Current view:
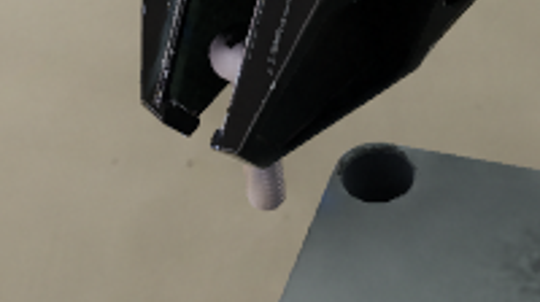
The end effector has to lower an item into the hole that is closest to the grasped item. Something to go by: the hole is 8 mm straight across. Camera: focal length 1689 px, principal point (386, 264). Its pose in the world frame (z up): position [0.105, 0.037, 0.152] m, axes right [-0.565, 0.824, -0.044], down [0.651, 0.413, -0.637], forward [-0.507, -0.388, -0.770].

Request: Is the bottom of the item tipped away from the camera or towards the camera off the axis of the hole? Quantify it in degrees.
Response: towards, 1 degree
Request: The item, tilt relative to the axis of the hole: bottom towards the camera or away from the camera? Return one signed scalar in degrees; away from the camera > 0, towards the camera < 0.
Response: -1
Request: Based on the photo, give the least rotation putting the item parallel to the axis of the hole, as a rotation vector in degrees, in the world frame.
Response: [-1, 1, 0]
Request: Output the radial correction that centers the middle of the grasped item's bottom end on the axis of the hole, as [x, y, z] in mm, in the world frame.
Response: [-10.0, 7.7, 0.0]
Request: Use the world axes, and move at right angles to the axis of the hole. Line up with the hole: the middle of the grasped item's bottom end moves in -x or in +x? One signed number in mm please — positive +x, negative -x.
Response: -10.0
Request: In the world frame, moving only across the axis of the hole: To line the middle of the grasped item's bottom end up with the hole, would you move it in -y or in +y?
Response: +y
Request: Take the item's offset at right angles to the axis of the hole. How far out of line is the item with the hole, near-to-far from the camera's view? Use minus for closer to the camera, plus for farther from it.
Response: -2.6 mm
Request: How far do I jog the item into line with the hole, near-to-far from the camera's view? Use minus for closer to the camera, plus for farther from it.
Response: +2.6 mm
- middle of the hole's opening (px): (377, 174)
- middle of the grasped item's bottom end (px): (267, 200)
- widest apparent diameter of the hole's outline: 74 px
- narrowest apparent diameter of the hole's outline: 54 px
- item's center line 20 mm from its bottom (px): (248, 65)
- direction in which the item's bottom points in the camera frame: [0.04, 0.65, 0.76]
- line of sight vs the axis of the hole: 43 degrees
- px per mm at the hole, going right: 9.0
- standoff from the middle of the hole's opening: 0.5 mm
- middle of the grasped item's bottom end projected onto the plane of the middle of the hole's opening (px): (268, 203)
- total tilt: 1 degree
